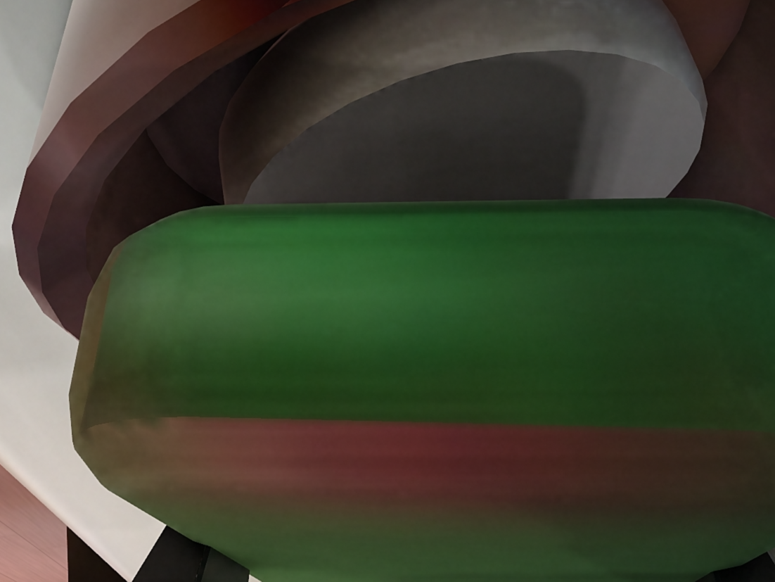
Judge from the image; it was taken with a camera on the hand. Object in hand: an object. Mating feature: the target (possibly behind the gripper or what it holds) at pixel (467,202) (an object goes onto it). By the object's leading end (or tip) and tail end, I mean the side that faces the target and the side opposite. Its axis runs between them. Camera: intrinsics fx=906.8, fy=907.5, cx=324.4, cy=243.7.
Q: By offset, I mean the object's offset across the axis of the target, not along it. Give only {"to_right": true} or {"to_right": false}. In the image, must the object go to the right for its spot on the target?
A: {"to_right": true}
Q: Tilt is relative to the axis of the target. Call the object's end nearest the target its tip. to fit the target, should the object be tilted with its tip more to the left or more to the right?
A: left
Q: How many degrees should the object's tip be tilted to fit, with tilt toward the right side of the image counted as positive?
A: -13°
